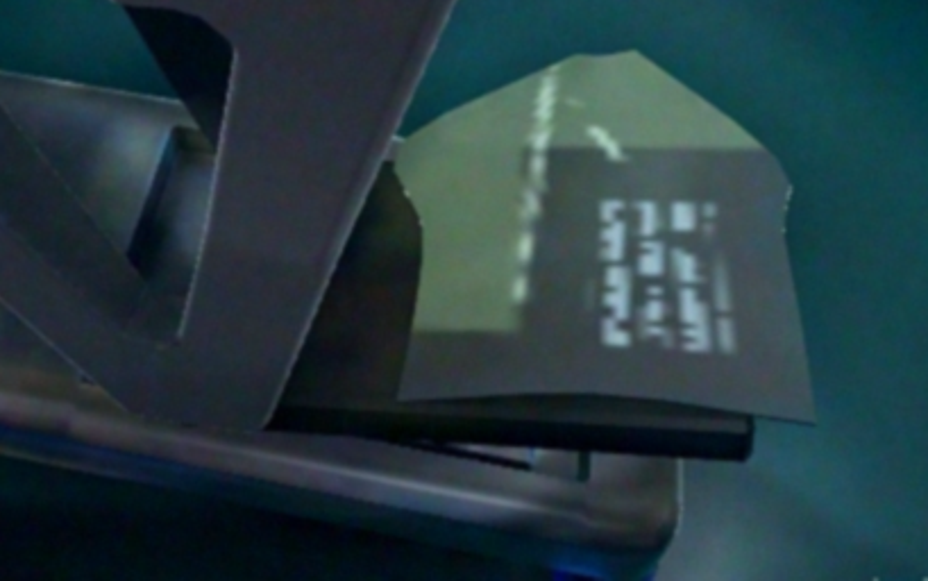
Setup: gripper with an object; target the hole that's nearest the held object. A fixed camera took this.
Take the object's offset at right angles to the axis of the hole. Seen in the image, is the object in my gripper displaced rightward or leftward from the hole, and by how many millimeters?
Rightward, 11.8 mm
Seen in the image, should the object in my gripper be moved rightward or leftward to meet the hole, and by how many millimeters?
Leftward, 11.8 mm
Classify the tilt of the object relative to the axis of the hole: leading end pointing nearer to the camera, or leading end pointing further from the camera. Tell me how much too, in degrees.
Nearer, 12.5 deg
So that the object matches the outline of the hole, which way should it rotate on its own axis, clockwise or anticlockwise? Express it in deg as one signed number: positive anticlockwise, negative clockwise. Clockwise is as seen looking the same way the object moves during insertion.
-1.8
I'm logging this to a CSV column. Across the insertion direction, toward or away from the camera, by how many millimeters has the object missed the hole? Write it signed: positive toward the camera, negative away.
8.0
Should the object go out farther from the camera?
Yes
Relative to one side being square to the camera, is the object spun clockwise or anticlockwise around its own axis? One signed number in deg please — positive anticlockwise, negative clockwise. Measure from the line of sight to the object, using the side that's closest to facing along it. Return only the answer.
-9.3
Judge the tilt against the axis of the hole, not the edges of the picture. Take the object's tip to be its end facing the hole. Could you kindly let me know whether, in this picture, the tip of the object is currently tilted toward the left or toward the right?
The tip is tilted toward the right.
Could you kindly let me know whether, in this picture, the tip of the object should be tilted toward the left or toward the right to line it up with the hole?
The tip should be tilted toward the left.
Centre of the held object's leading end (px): [463, 307]
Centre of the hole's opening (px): [357, 284]
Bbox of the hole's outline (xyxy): [78, 123, 604, 486]
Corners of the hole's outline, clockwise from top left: [172, 123], [604, 196], [590, 486], [78, 383]
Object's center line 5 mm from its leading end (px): [459, 273]
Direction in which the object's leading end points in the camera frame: [0.14, 0.82, 0.56]
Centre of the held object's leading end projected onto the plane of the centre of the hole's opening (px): [451, 363]
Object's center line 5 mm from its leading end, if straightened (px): [468, 283]
